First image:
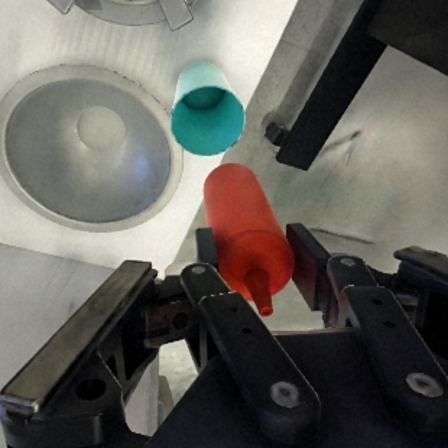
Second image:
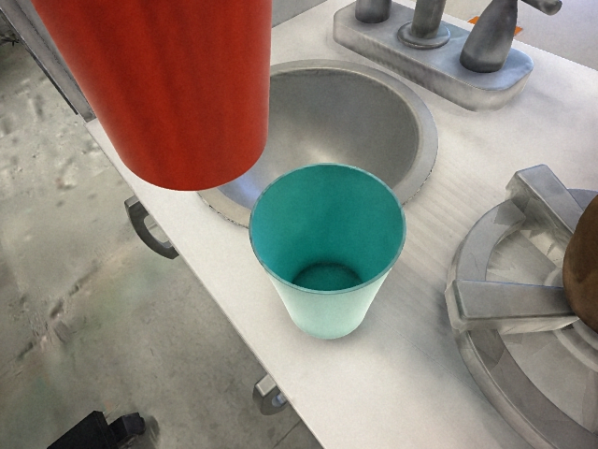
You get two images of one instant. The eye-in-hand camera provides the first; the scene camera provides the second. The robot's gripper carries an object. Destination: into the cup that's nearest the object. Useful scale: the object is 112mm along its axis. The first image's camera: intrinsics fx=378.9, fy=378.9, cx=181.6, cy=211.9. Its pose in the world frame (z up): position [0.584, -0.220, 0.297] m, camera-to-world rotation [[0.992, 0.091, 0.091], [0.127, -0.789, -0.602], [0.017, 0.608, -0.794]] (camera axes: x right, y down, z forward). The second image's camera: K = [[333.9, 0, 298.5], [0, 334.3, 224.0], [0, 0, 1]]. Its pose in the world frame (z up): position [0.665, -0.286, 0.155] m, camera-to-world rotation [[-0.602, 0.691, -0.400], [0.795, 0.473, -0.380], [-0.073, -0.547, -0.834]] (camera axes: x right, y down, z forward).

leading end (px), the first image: (230, 188)
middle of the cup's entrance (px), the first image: (207, 122)
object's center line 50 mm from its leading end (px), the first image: (241, 227)
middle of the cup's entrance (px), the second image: (326, 219)
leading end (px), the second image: (195, 134)
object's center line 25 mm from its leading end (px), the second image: (170, 29)
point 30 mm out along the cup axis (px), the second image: (325, 149)
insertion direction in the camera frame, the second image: [0.07, 0.55, 0.83]
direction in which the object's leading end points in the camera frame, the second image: [-0.10, 0.48, 0.87]
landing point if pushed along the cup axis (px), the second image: (230, 216)
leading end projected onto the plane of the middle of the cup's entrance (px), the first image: (224, 160)
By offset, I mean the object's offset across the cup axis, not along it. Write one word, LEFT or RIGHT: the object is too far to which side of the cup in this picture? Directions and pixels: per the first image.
RIGHT
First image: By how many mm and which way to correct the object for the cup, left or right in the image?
6.3 mm left
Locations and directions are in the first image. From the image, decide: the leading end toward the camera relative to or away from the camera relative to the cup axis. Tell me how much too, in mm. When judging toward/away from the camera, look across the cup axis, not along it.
away, 30.0 mm
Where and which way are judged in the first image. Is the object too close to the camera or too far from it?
Too far
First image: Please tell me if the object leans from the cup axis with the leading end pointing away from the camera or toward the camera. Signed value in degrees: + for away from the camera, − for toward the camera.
11
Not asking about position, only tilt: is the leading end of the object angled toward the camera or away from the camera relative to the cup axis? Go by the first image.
away
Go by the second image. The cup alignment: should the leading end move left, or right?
right
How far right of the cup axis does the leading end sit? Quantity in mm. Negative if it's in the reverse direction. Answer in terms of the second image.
-29.2
